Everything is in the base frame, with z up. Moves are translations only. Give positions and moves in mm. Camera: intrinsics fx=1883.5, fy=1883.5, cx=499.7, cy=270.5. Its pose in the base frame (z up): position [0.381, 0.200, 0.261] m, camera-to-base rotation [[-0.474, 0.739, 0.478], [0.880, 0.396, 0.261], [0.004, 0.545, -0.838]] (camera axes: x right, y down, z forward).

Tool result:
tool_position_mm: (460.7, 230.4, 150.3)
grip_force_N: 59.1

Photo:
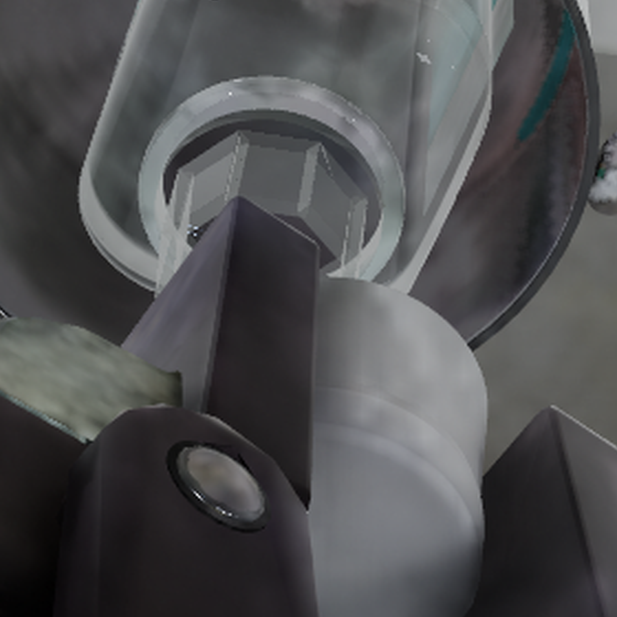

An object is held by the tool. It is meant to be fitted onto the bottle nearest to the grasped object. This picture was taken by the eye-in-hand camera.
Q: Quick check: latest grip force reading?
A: 59.1 N
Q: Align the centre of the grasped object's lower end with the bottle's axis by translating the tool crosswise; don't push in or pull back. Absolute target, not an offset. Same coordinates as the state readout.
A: (466.8, 224.3, 150.3)
